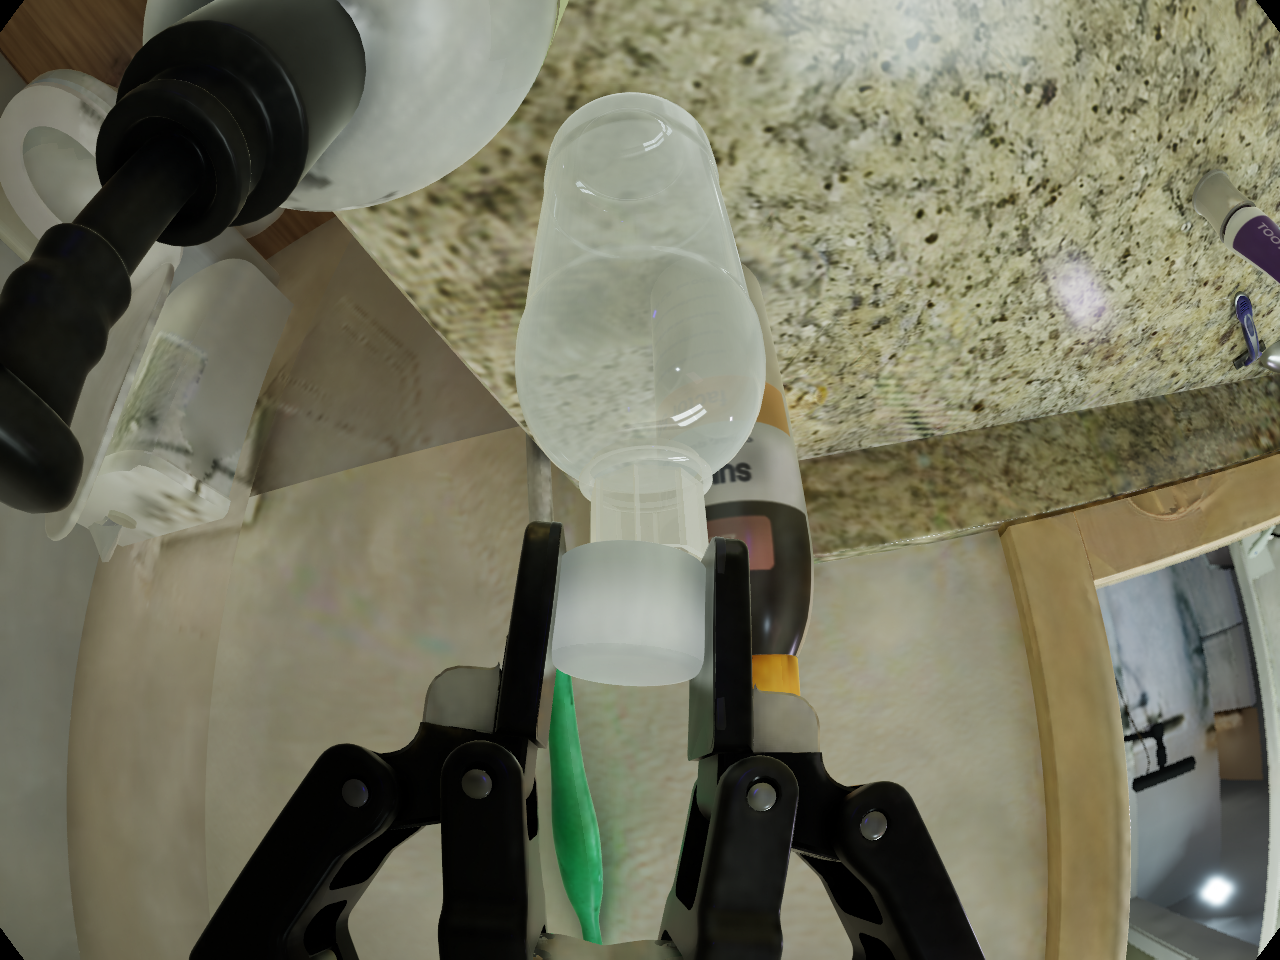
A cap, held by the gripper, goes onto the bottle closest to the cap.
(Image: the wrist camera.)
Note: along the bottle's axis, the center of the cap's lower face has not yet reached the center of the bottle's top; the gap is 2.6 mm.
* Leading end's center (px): [631, 574]
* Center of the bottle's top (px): [649, 564]
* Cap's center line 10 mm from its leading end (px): [628, 623]
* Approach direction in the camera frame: [-0.04, -0.88, 0.47]
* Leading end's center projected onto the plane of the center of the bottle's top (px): [631, 561]

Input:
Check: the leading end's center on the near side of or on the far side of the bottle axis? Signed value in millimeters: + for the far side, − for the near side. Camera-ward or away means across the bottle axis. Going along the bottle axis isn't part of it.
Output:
-1.9

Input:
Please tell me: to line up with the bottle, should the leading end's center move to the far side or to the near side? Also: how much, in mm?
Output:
Far side, 1.9 mm

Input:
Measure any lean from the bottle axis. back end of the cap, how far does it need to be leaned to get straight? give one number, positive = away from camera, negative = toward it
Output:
+6.4°

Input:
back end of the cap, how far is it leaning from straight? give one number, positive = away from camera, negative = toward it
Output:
-6.4°

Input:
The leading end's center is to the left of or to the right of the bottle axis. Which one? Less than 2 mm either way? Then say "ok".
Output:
Left

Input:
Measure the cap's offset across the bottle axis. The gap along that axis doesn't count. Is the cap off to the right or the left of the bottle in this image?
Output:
The left
